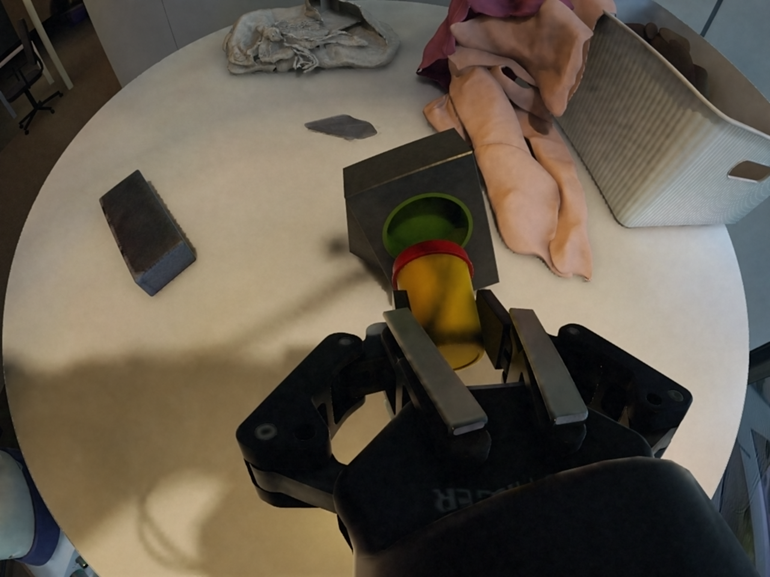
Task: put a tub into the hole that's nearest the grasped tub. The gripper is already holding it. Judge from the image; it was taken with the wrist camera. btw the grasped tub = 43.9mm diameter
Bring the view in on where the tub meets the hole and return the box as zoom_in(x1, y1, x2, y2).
zoom_in(250, 130, 550, 430)
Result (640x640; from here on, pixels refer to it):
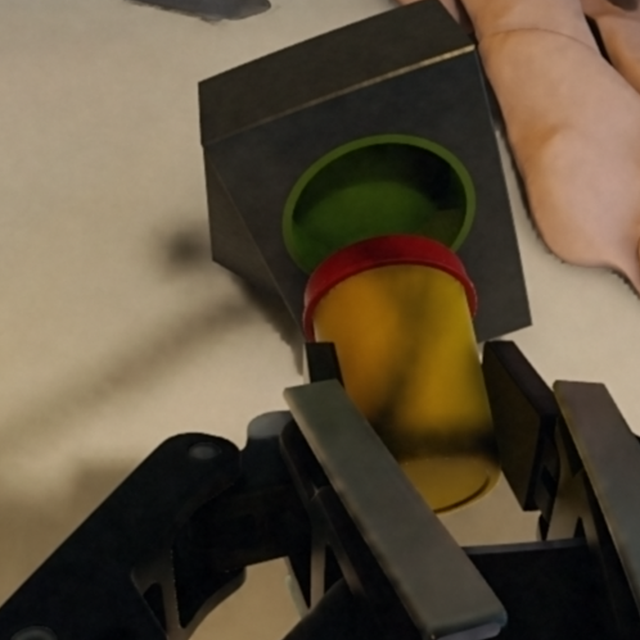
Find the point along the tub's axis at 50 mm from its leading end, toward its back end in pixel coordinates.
(417, 462)
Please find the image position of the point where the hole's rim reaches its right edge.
(465, 192)
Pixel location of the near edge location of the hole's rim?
(357, 148)
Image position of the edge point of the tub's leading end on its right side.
(464, 269)
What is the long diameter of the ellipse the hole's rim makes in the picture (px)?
179 px
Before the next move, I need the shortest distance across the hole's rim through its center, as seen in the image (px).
138 px
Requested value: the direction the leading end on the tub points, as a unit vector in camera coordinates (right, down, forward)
[-0.07, -0.80, 0.59]
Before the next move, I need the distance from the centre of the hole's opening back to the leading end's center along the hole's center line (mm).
8.4 mm
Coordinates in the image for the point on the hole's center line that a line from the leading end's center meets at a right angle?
(388, 240)
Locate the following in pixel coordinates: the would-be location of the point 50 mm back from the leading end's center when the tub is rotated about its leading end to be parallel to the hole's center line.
(432, 445)
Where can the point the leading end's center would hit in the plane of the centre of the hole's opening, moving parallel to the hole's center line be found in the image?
(378, 268)
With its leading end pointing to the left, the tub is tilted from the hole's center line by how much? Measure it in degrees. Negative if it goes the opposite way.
-5
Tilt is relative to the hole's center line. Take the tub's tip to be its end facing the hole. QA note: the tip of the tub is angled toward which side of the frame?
Right
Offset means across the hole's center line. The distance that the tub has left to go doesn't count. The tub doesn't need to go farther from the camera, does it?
No, it doesn't.
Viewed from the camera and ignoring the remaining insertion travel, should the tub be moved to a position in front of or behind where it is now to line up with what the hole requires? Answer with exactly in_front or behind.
in_front
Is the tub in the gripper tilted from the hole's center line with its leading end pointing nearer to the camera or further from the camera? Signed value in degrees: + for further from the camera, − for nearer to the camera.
-6
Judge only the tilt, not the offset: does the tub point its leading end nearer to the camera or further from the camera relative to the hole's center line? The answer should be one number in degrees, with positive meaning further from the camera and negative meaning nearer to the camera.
-6
